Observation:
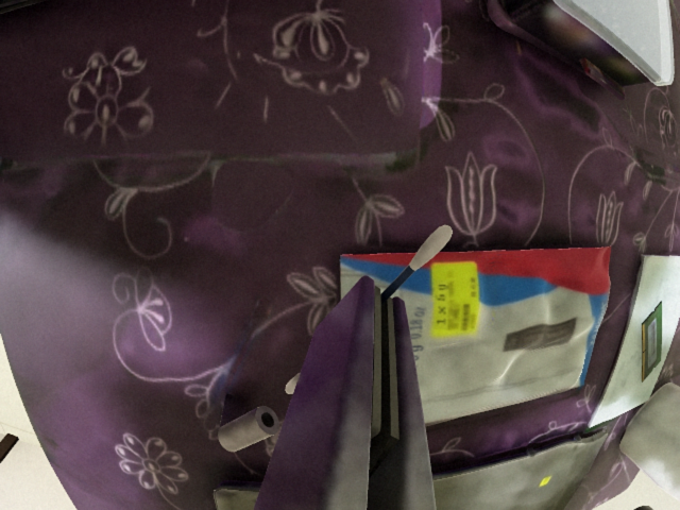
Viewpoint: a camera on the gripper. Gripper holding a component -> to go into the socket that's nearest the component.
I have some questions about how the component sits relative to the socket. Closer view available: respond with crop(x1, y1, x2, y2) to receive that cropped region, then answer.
crop(200, 350, 310, 460)
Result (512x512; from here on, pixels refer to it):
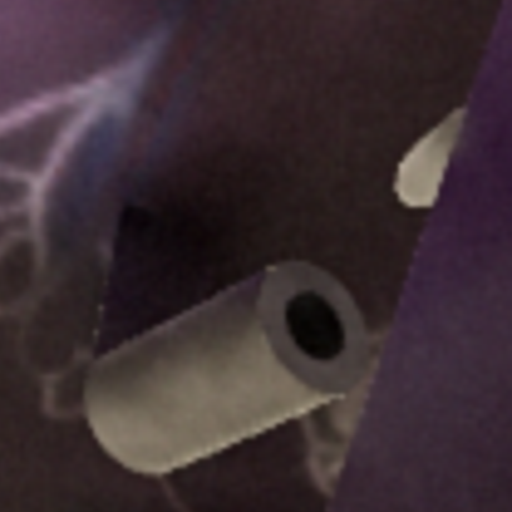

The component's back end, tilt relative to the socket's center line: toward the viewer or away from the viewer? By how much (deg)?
Can't tell exactly from this view: probably between 28 degrees toward and 0 degrees. A closer look or another angle would help.

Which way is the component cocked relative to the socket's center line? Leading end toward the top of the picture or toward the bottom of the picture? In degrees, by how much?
Hard to tell from this view: probably between 6 degrees up and 22 degrees down. I'd look again from closer, or from another side.

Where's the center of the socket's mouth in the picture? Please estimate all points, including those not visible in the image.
(315, 326)

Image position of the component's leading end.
(407, 195)

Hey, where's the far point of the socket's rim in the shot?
(337, 313)

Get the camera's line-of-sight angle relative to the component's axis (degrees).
43 degrees

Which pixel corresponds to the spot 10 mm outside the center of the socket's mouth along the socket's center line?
(397, 284)

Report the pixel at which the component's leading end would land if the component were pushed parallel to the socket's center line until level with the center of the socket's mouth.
(285, 262)

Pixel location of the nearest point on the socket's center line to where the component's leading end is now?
(439, 262)

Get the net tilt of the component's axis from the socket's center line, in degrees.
14 degrees
